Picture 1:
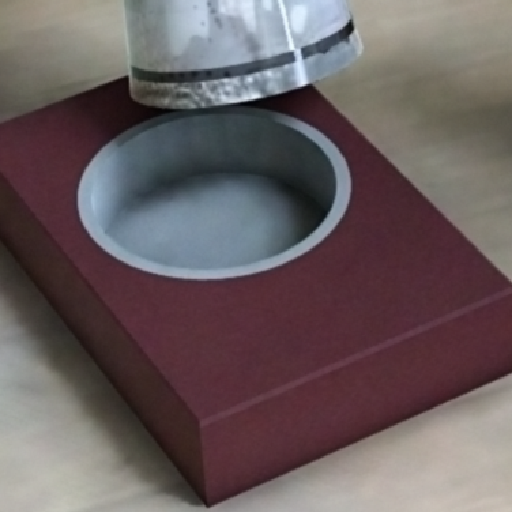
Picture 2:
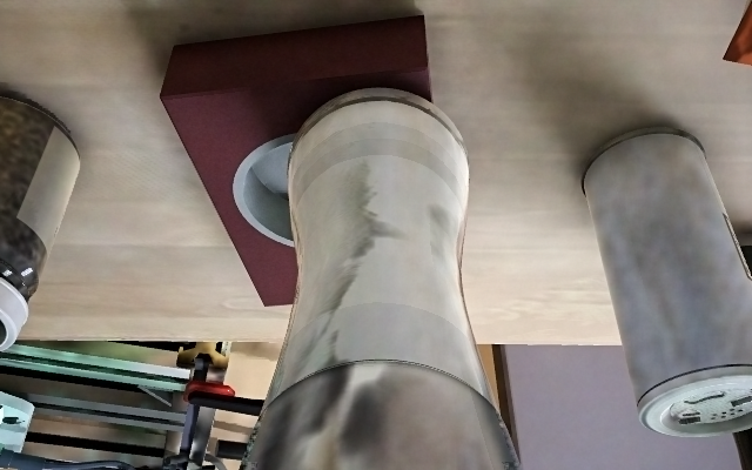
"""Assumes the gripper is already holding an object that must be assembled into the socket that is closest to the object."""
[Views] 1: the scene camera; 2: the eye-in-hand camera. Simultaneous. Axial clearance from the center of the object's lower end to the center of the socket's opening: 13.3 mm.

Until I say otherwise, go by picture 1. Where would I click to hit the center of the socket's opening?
x=213, y=188

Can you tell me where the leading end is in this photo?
x=246, y=71

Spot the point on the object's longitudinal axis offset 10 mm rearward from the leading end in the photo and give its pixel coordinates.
x=239, y=35

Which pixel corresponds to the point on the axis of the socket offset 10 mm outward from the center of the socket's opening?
x=211, y=158

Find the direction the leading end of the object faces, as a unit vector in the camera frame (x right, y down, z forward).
[0.20, 0.92, 0.34]

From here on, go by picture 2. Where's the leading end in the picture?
x=378, y=175

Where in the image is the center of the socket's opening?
x=325, y=197

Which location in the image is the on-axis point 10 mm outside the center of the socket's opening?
x=324, y=217

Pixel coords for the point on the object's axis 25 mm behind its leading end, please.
x=378, y=207

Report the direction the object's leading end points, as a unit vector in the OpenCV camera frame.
[0.00, -0.48, 0.87]

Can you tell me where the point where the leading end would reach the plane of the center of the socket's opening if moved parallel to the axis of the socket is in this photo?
x=378, y=148

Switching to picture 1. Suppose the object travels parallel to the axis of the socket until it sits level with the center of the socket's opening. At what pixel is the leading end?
x=249, y=111

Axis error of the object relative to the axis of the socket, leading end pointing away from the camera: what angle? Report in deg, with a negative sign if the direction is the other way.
-22

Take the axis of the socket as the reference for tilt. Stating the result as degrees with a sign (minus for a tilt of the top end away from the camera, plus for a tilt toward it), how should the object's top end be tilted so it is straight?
+22°

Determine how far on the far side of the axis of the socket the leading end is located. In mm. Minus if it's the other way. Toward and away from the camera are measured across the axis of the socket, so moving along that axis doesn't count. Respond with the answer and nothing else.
+32

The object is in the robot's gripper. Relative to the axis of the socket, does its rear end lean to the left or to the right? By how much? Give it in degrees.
left, 7°

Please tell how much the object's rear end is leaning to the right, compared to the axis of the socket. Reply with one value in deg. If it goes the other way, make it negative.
-7

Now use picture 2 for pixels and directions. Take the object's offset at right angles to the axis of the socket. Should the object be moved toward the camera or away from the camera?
away from the camera

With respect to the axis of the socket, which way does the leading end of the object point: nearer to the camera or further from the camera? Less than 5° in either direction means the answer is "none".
further

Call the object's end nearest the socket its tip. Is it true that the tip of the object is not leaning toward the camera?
Yes
